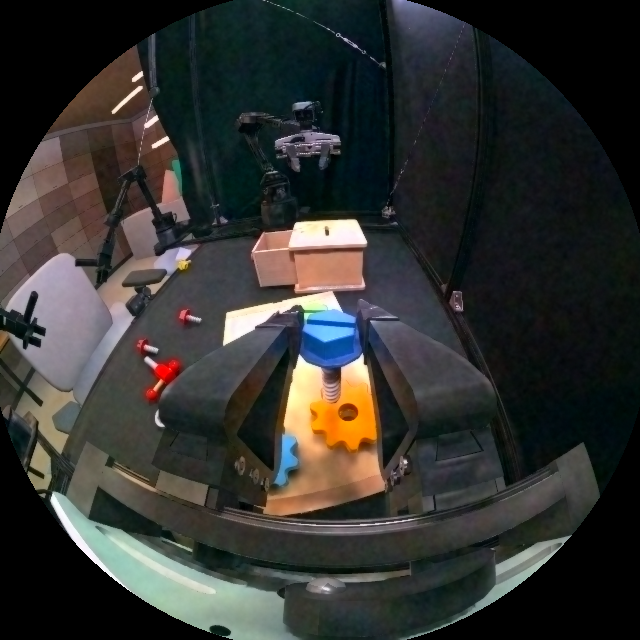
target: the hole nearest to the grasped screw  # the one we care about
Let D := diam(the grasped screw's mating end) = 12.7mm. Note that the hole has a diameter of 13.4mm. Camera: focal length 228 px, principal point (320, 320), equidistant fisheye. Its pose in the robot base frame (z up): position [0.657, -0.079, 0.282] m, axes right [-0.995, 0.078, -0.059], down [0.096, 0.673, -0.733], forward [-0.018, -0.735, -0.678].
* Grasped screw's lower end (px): (331, 396)
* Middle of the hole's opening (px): (348, 412)
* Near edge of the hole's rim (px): (348, 421)
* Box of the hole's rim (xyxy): [338, 403, 358, 421]
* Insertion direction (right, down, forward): [0.06, 0.73, 0.68]
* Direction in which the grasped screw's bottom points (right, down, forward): [0.05, 0.82, 0.57]
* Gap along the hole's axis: 11.0 mm
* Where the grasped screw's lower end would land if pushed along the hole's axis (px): (332, 404)
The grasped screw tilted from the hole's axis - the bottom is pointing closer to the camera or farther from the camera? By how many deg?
8° closer
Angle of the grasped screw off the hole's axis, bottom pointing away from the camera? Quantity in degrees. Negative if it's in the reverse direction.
-8
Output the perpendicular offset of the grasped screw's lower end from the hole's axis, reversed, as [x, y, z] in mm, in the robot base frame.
[-10.1, 7.5, 0.0]
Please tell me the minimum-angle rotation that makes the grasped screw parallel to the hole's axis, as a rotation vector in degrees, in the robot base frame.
[-8, 1, 0]
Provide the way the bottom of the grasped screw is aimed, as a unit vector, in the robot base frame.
[0.02, 0.14, -0.99]
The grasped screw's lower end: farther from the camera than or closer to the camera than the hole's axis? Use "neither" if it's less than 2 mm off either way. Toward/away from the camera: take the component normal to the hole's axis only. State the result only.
Farther
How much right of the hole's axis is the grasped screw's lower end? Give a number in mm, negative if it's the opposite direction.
-11.1
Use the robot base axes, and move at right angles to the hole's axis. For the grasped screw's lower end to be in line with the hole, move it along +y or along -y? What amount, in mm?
7.5 mm +y
